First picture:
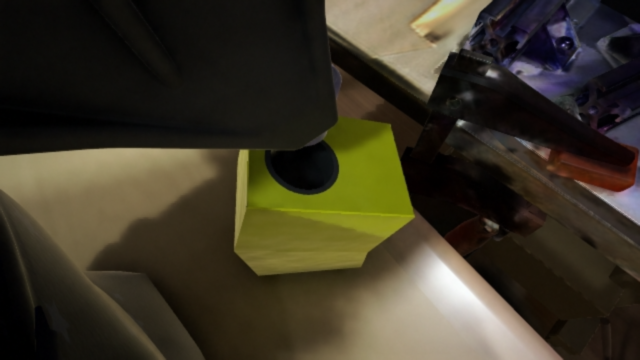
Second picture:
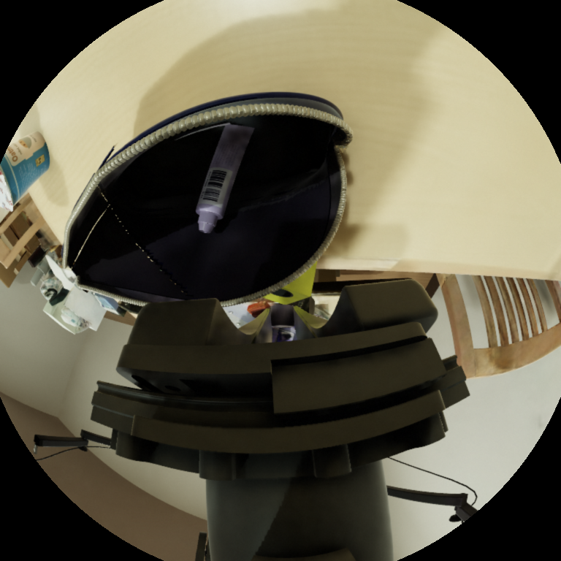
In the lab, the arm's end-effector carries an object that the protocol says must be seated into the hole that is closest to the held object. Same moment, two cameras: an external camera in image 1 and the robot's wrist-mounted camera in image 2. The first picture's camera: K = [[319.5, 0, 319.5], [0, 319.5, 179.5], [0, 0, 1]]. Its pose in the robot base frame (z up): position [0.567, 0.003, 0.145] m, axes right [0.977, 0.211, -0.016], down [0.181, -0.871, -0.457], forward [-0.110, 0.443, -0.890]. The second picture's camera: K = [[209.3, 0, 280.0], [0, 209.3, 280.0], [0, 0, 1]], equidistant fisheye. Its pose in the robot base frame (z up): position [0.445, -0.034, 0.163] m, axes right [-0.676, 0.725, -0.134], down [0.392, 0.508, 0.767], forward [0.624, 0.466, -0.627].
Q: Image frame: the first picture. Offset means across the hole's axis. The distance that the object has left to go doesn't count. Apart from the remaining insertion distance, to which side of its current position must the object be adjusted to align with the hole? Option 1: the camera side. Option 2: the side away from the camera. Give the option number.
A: 1
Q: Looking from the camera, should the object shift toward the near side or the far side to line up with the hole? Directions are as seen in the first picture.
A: Near side
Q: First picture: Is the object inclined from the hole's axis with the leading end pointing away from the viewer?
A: no
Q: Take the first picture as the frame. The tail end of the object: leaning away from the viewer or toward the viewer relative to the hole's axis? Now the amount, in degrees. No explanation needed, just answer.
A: away, 9°
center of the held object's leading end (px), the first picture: [292, 122]
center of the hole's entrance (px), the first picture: [303, 160]
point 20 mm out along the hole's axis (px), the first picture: [326, 113]
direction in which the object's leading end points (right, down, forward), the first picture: [-0.22, 0.67, 0.71]
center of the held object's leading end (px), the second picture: [282, 307]
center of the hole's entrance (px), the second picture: [279, 292]
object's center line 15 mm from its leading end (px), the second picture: [282, 326]
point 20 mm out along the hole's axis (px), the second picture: [273, 316]
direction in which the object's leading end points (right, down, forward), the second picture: [0.02, -0.94, 0.33]
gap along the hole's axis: 0.0117 m
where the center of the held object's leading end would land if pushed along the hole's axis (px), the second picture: [286, 292]
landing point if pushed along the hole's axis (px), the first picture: [282, 149]
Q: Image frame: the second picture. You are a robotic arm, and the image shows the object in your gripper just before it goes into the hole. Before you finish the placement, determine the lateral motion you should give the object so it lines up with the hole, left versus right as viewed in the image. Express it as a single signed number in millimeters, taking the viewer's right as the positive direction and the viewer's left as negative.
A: -4.8 mm
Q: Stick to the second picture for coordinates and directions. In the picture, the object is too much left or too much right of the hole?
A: Too much right
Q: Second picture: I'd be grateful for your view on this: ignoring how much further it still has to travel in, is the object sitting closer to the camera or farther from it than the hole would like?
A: closer
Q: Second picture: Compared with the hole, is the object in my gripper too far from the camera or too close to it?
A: It's too close to the camera.
